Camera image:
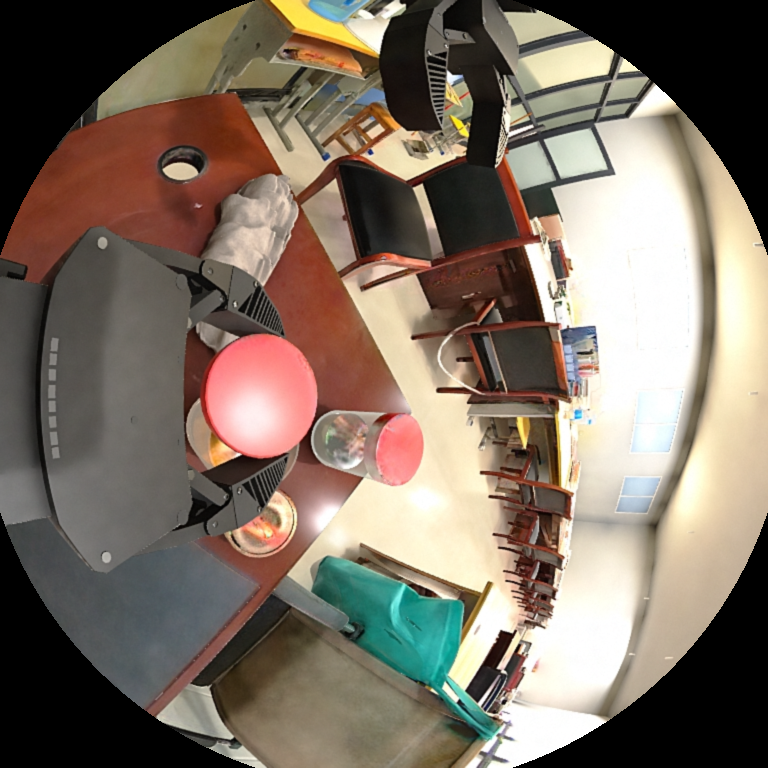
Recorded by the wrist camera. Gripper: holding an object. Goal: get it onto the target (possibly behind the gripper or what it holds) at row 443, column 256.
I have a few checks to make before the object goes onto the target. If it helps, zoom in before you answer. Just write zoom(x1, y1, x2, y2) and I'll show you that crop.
zoom(70, 220, 430, 580)
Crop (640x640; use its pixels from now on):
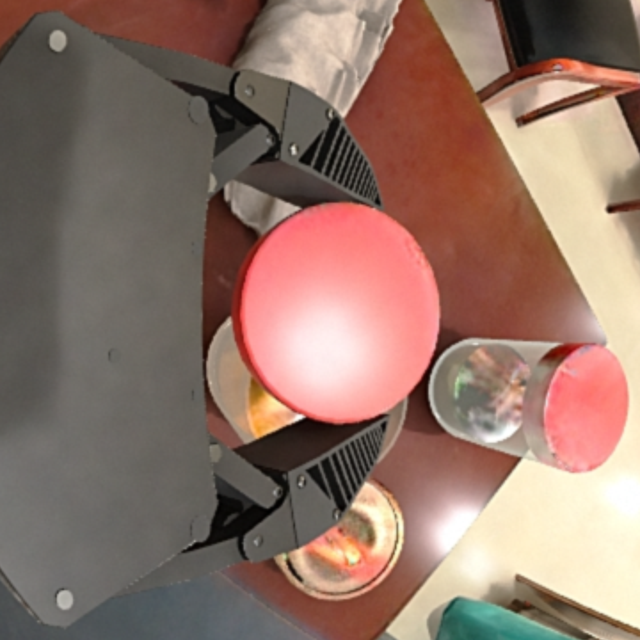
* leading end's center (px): [331, 312]
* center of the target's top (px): [331, 397]
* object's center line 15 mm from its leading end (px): [347, 312]
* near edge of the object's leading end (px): [234, 284]
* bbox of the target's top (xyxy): [245, 308, 407, 483]
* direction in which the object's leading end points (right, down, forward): [-0.72, 0.03, 0.69]
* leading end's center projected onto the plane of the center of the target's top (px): [327, 312]
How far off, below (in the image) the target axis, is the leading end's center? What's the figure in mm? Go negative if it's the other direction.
-29
